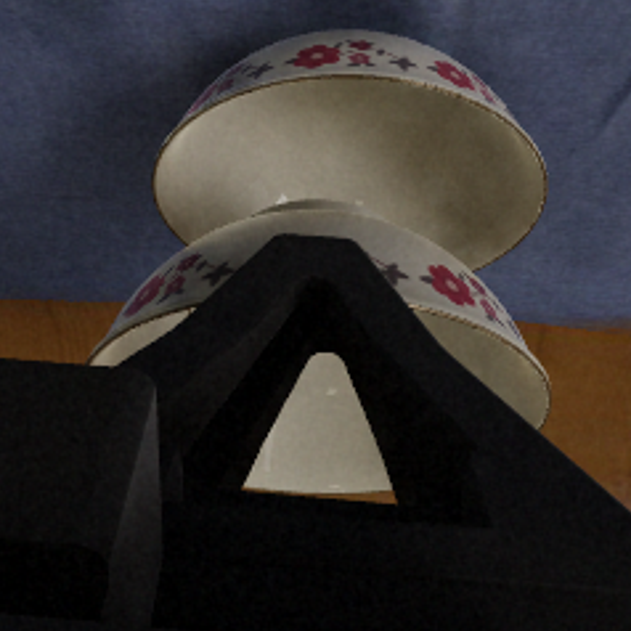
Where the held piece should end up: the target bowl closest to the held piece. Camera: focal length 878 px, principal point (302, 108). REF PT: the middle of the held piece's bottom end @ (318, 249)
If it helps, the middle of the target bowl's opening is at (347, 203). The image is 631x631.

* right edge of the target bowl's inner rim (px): (537, 208)
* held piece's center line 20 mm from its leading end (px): (316, 330)
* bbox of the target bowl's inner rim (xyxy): [161, 80, 539, 292]
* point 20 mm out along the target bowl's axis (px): (346, 280)
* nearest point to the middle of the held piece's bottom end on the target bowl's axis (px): (347, 249)
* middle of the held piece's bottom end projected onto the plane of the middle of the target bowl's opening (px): (319, 203)
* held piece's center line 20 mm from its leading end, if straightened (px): (315, 332)
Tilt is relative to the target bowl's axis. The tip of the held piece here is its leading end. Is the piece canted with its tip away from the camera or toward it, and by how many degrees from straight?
Tip away from the camera, 3°
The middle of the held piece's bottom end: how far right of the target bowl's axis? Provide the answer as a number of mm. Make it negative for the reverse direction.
-6.5
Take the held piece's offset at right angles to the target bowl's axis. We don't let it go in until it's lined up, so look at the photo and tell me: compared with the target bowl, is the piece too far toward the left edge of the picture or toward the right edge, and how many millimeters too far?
Toward the left edge, 6.5 mm
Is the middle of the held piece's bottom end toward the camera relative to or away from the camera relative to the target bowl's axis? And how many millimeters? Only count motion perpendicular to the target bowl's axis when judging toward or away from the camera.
0.3 mm away
